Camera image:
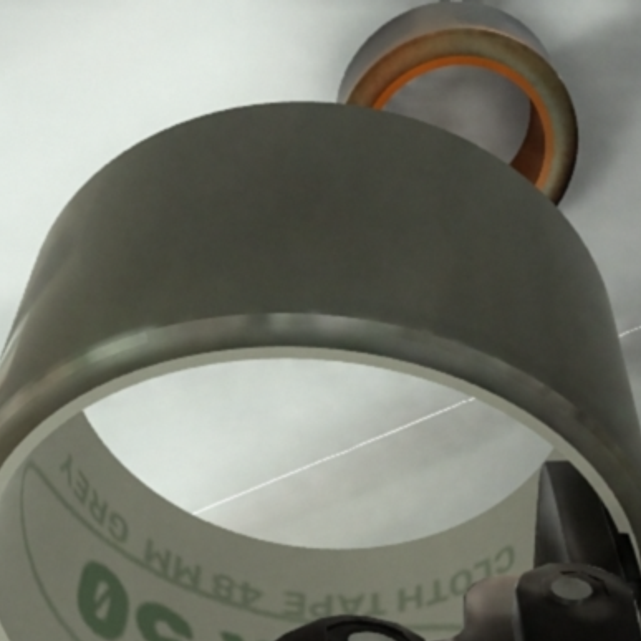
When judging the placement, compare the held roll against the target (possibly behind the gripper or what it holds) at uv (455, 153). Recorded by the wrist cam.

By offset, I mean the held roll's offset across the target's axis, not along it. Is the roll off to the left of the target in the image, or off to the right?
It's off to the left.

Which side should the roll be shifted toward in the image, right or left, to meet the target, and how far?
Right, 25.3 mm

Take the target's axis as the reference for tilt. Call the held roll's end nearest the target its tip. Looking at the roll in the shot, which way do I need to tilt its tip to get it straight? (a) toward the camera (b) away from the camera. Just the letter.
b

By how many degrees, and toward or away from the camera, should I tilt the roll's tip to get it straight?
9 degrees, away from the camera.

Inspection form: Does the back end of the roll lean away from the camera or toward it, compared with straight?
The back end leans 9° away from the camera.

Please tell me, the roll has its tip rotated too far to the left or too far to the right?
Too far to the right.

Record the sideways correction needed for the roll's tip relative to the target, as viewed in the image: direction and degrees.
Left, 2°

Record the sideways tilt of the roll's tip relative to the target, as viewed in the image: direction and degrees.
Right, 2°

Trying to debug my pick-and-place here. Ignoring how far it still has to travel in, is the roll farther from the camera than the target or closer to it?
Farther
